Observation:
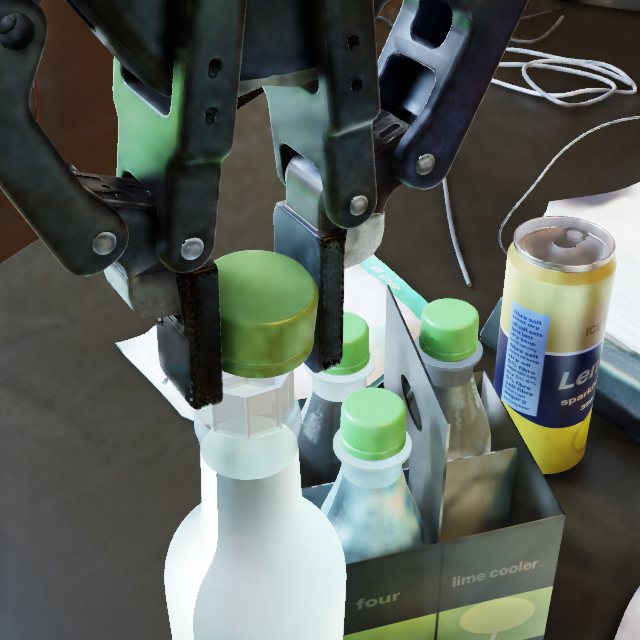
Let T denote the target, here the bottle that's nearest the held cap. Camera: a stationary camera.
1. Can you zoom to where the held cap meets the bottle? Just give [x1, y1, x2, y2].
[170, 240, 390, 460]
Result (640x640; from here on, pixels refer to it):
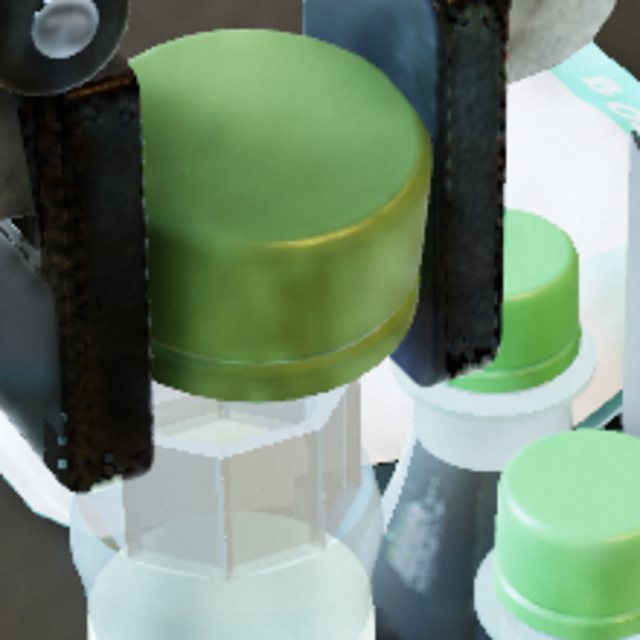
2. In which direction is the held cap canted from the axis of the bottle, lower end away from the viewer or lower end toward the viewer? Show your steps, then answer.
Lower end at (246, 284)
10 mm back along its center line: (253, 190)
If it were straight, that would be at (242, 180)
The difference has a component of 8.7 px toward the viewer
At about 7.04 px/mm, that's 8.7 / 7.04 = 1.2 mm
Its top leans asin(1.2 / 10) = 7° that way, so its lower end points away from the viewer
=> away
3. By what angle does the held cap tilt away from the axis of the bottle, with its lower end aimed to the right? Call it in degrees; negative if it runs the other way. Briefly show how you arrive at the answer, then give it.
Lower end at (246, 284)
10 mm back along its center line: (253, 190)
If it were straight, that would be at (242, 180)
The difference has a component of 10.6 px to the right
At about 12.8 px/mm, that's 10.6 / 12.8 = 0.8 mm
Its top leans asin(0.8 / 10) = 5° that way, so its lower end points to the left
=> -5
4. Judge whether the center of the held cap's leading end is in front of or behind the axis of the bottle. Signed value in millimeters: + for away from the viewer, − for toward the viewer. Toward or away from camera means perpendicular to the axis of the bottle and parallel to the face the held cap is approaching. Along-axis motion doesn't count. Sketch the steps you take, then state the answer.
Lower end at (246, 284), bottle at (219, 371)
Gap along the axis ≈ 5.5 mm
Pushed straight on, it lands at (249, 340)
Its miss has a component of 29.7 px away from the viewer
Scale that way ≈ 7.37 px/mm
Offset = 29.7 / 7.37 = 4.0 mm
=> 4.0
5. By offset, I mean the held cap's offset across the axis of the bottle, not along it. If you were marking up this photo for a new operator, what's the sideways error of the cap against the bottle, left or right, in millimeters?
Right, 2.5 mm
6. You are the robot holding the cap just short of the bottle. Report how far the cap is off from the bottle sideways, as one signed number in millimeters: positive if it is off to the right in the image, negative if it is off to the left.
+2.5 mm
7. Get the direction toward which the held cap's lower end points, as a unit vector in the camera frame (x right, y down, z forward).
[-0.09, 0.75, 0.65]
